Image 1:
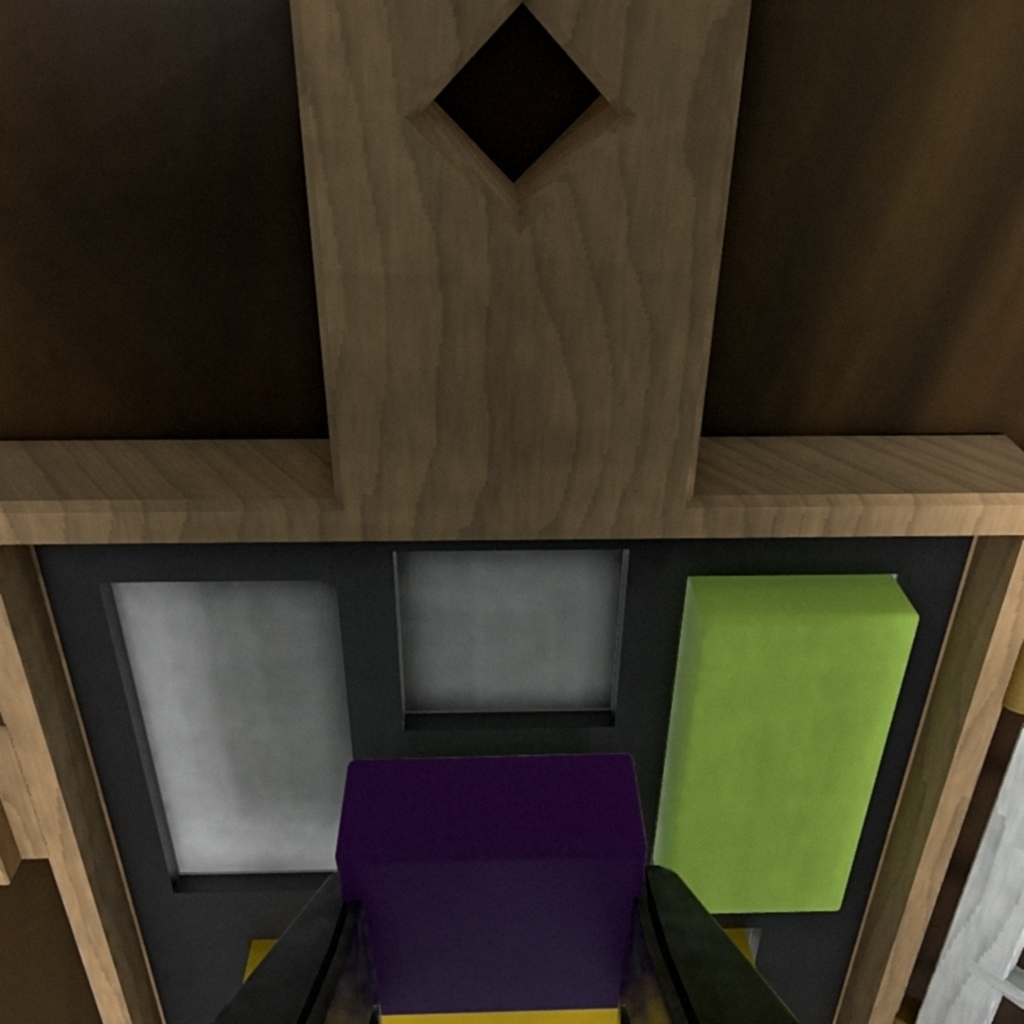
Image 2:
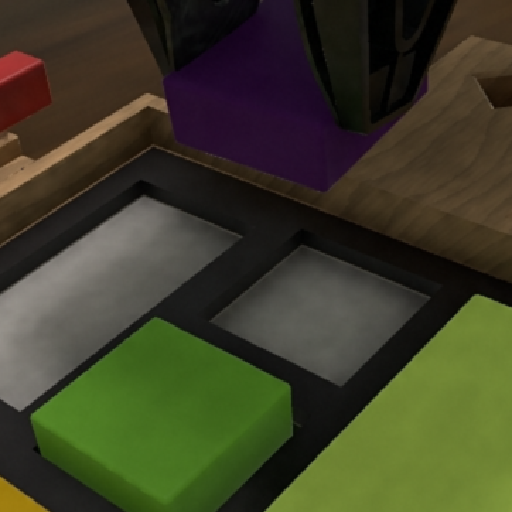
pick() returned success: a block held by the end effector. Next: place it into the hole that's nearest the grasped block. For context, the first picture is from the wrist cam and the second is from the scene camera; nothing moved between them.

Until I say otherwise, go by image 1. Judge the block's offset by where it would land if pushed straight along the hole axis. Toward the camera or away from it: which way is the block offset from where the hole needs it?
Toward
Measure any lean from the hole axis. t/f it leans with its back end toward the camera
false
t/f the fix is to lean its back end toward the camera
true
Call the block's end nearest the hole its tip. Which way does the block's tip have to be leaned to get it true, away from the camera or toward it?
Away
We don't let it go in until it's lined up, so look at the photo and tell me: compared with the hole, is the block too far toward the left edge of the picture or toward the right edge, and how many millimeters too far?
Toward the left edge, 2.9 mm
